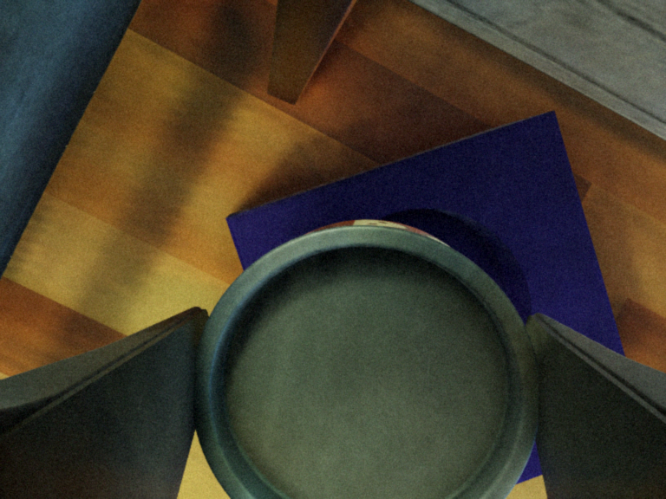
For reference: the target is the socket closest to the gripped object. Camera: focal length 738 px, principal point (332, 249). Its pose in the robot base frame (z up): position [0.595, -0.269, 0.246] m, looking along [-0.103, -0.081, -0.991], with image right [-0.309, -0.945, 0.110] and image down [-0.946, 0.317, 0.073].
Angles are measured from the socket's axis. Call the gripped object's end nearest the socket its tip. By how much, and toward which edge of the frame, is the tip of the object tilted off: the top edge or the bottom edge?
3° toward the top edge
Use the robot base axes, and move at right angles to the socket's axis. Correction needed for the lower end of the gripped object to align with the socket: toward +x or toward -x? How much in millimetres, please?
-x, 5.9 mm
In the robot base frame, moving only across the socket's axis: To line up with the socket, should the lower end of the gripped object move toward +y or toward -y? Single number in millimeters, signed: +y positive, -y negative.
-21.5
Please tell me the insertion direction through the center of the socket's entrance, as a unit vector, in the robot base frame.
[0.00, 0.00, -1.00]
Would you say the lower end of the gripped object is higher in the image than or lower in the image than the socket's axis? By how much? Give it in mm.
lower, 1.1 mm
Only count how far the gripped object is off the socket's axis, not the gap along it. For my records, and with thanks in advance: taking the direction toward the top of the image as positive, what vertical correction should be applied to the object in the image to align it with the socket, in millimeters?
+1.1 mm
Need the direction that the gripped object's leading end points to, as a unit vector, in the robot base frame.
[0.00, -0.19, -0.98]
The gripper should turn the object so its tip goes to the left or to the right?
So the tip goes to the left.
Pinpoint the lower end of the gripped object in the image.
(367, 353)
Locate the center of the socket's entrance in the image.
(424, 319)
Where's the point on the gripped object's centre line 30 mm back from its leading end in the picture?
(363, 395)
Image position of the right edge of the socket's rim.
(531, 317)
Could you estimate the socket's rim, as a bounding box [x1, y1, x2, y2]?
[313, 208, 531, 427]
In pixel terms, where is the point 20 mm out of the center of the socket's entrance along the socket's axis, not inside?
(442, 332)
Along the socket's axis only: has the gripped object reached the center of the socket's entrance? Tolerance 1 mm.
no
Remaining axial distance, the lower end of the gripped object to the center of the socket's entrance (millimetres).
37.3 mm
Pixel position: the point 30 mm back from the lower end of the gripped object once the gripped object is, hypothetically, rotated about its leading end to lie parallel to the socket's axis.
(391, 386)
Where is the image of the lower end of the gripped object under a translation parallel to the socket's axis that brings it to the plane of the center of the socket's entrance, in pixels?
(346, 325)
